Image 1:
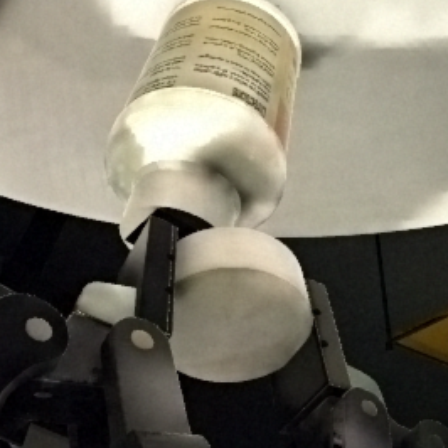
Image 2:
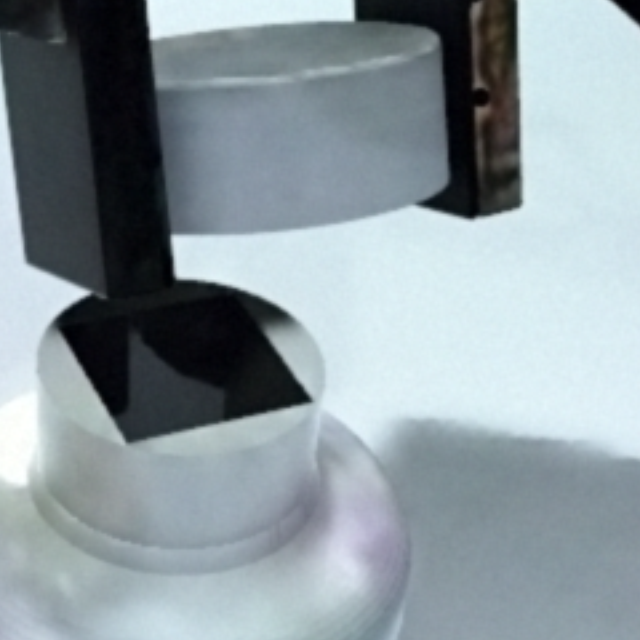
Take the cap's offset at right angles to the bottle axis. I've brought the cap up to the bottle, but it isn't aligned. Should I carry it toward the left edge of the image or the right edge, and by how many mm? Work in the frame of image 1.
The left edge, 16.8 mm

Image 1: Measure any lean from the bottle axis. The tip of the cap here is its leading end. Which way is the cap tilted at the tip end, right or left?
Left

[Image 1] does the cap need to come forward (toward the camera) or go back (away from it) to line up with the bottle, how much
back, 3.7 mm

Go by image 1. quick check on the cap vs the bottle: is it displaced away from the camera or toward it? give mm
toward the camera, 3.7 mm

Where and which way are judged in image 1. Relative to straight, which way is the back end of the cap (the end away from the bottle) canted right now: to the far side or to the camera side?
Camera side
